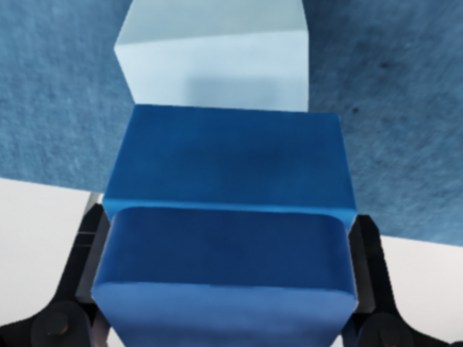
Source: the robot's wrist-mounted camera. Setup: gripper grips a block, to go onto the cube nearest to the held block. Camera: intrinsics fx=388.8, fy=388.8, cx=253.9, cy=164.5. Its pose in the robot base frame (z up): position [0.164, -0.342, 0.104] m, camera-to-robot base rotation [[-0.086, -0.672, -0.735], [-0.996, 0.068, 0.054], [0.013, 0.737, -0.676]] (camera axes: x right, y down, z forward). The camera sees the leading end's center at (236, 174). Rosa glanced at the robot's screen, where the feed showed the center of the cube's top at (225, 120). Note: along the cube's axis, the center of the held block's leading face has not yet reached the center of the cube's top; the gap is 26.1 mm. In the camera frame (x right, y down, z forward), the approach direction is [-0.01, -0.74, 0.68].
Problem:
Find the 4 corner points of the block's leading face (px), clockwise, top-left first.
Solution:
(132, 102), (340, 112), (308, 224), (160, 218)
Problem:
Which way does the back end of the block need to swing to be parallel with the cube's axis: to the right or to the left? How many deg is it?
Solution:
right, 1.6°
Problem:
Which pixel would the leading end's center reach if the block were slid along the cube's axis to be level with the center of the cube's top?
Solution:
(237, 125)
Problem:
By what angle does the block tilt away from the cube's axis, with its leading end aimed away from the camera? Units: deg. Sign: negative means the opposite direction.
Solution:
-1.5
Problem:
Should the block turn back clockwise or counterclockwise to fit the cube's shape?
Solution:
counterclockwise
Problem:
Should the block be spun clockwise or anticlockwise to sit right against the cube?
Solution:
anticlockwise
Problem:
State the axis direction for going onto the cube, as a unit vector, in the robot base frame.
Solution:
[0.00, 0.00, -1.00]
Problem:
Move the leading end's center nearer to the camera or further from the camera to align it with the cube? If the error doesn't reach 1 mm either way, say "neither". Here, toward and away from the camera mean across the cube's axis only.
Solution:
nearer
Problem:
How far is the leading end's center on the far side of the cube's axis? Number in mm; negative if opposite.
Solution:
2.8
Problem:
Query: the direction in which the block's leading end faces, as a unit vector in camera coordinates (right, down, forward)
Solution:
[0.02, -0.75, 0.66]
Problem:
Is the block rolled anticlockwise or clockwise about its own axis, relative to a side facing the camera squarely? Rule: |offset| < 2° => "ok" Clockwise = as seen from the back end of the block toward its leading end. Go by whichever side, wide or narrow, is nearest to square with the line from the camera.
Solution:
ok
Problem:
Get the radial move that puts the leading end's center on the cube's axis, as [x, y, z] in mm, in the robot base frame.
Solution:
[3.6, 4.3, 0.0]
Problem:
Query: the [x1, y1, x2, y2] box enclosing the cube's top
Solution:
[114, 33, 309, 180]
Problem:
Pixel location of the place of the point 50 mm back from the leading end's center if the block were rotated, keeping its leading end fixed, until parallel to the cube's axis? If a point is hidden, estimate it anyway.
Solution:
(232, 312)
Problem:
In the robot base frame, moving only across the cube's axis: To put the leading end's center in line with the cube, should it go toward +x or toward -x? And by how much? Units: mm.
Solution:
+x, 3.6 mm
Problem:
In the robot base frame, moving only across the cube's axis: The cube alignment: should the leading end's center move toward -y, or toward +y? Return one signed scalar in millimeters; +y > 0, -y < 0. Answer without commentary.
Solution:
4.3
